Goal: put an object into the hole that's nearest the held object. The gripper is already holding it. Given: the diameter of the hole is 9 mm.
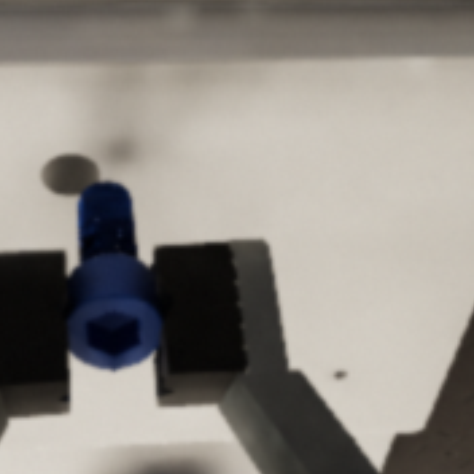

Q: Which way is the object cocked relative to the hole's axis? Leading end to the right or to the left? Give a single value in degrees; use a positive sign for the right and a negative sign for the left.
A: -0.9

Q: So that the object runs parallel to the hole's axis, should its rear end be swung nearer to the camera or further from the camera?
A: Further

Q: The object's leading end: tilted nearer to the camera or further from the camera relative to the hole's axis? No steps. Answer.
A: Further

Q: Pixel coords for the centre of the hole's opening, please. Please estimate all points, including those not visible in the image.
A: [70, 175]

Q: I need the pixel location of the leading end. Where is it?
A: [104, 201]

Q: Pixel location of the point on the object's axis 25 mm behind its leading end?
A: [112, 314]

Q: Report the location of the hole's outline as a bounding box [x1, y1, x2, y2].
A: [42, 155, 99, 195]

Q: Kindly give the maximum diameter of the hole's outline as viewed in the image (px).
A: 57 px

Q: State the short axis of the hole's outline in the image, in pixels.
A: 41 px

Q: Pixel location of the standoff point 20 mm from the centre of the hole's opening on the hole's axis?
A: [70, 278]

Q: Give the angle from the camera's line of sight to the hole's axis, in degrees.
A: 45.5 degrees

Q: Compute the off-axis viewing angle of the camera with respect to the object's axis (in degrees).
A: 35.3 degrees

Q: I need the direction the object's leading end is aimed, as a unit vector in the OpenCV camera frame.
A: [-0.08, -0.47, 0.88]

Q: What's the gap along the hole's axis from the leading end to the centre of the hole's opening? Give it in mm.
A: 5.5 mm

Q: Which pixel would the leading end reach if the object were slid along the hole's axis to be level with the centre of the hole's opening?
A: [103, 175]

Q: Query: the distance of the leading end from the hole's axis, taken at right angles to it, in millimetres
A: 5.2 mm

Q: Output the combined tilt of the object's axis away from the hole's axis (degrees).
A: 11.9 degrees
